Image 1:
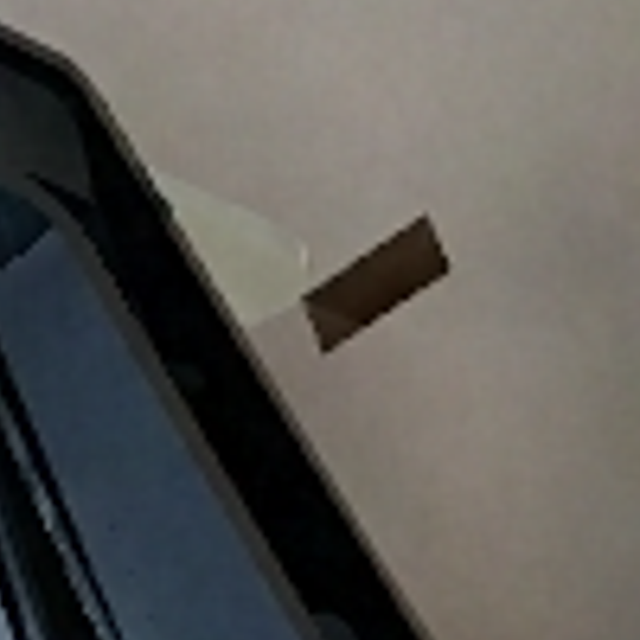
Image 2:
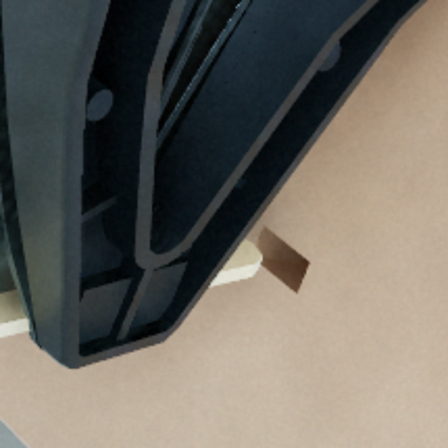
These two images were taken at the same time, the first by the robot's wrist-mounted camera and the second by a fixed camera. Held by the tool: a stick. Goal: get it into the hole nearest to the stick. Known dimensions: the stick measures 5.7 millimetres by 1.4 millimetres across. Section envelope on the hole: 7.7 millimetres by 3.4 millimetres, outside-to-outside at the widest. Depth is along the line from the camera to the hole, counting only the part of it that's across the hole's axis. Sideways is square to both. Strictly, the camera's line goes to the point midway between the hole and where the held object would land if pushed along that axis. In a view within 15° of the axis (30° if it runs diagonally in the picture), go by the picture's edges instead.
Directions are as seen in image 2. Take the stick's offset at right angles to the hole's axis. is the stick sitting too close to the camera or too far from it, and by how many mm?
too close to the camera, 2 mm

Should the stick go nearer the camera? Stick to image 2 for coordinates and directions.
No

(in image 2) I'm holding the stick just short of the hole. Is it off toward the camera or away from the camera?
It's off toward the camera.

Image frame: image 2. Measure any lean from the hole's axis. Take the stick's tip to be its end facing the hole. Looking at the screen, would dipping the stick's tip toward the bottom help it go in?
Yes

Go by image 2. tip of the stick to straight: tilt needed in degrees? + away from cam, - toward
-5°
